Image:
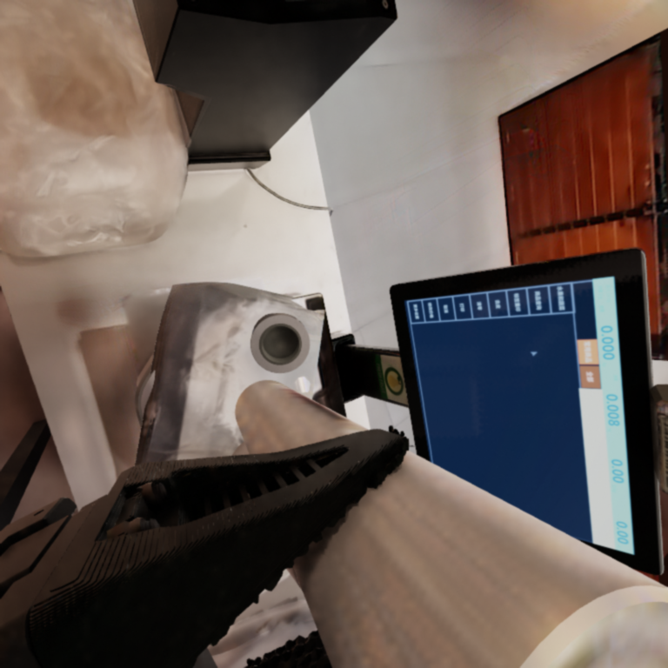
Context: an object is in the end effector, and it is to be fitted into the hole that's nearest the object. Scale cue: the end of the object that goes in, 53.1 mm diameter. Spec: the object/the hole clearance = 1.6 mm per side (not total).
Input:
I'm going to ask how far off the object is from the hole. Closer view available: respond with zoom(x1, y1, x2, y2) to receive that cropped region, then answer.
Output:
zoom(110, 280, 420, 590)
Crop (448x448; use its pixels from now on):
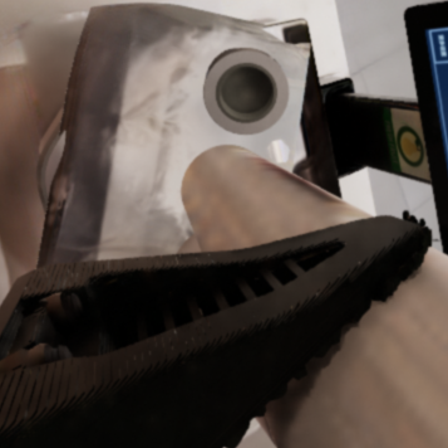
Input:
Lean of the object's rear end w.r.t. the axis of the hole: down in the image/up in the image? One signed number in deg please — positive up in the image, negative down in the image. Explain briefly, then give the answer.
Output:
Leading end at (225, 187)
50 mm back along its center line: (239, 203)
If it were straight, that would be at (221, 218)
The difference has a component of 13.3 px up in the image
At about 1.84 px/mm, that's 13.3 / 1.84 = 7.2 mm
Its rear end leans asin(7.2 / 50) = 8° that way, so its leading end points down in the image
Answer: 8
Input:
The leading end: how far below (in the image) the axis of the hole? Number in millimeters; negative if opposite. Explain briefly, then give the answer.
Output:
Leading end at (225, 187), hole at (246, 93)
Gap along the axis ≈ 228.9 mm
Pushed straight in, it lands at (233, 114)
Its miss has a component of 21.3 px down in the image
Scale that way ≈ 0.95 px/mm
Offset = 21.3 / 0.95 = 22.4 mm
Answer: 22.4
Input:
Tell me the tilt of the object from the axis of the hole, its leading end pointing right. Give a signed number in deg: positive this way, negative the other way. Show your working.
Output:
Leading end at (225, 187)
50 mm back along its center line: (239, 203)
If it were straight, that would be at (221, 218)
The difference has a component of 18.5 px right
At about 1.94 px/mm, that's 18.5 / 1.94 = 9.5 mm
Its rear end leans asin(9.5 / 50) = 11° that way, so its leading end points left
Answer: -11
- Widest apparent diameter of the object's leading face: 90 px
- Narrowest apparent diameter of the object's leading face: 82 px
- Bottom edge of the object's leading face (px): (227, 230)
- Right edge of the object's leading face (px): (267, 183)
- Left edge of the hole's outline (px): (219, 93)
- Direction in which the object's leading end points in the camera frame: [-0.33, 0.02, 0.94]
